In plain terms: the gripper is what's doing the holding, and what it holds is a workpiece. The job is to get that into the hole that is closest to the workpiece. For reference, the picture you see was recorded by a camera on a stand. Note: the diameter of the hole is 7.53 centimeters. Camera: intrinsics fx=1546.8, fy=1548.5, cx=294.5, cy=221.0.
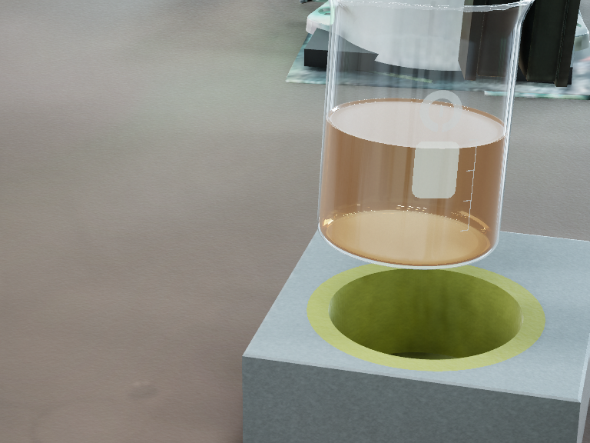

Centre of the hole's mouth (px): (425,311)
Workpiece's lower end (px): (407,240)
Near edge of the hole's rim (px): (424,359)
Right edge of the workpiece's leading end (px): (494,247)
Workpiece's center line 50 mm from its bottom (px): (417,113)
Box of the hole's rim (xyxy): [328, 268, 522, 359]
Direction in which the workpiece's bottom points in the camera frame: [-0.06, 0.94, 0.33]
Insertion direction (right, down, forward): [-0.01, 0.91, 0.42]
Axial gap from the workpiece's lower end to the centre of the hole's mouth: 28.9 mm
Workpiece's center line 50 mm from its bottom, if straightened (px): (412,117)
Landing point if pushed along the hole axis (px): (404,307)

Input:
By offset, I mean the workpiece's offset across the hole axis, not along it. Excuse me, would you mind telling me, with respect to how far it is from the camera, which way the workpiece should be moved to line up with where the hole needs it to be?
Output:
Nearer the camera

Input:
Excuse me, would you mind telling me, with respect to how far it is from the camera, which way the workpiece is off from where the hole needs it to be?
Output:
Too far from the camera

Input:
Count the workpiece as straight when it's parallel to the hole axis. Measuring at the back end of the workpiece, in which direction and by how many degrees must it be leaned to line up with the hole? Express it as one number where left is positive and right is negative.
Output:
+2°

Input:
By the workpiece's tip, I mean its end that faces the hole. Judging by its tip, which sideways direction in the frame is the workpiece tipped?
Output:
Left

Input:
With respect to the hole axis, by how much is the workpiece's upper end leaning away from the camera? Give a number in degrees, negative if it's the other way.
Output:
5

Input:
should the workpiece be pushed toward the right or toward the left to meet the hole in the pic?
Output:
toward the right

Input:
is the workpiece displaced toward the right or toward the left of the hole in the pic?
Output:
toward the left
